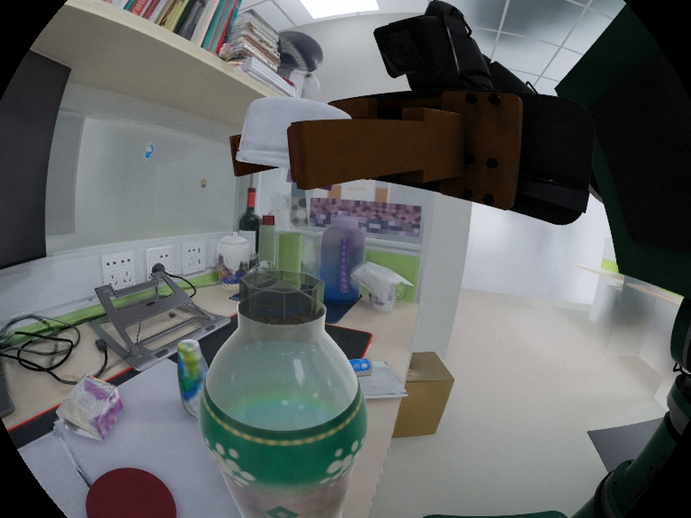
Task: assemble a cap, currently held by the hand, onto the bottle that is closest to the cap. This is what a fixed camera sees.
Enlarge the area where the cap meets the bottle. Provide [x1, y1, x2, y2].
[170, 30, 480, 340]
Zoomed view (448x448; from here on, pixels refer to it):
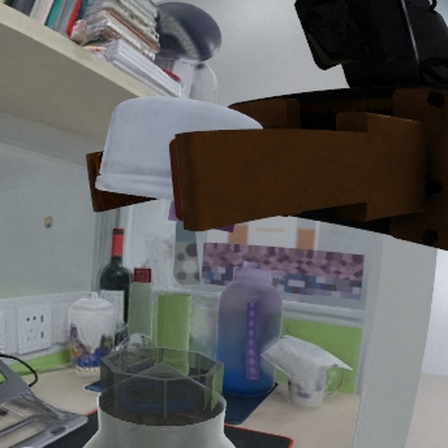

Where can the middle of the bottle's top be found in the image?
[162, 360]

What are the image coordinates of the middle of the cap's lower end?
[174, 199]

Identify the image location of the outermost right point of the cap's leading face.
[253, 212]

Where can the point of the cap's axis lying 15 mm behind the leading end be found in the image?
[189, 123]

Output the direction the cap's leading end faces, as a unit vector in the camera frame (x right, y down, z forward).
[-0.19, 0.94, 0.28]

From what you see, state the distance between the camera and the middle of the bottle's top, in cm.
7.6 cm

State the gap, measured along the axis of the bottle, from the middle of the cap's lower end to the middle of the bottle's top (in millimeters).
32 mm

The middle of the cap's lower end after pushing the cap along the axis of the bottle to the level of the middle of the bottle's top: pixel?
[164, 363]

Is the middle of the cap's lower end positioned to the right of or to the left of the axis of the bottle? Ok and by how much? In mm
0 mm

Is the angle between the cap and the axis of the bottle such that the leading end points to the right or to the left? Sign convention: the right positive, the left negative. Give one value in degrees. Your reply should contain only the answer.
-4

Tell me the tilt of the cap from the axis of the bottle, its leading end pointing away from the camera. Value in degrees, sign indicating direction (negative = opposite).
8

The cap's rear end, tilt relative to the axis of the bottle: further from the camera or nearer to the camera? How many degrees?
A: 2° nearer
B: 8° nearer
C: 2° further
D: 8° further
B

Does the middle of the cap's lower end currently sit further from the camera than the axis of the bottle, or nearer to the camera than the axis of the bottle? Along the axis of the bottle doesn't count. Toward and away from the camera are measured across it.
Nearer
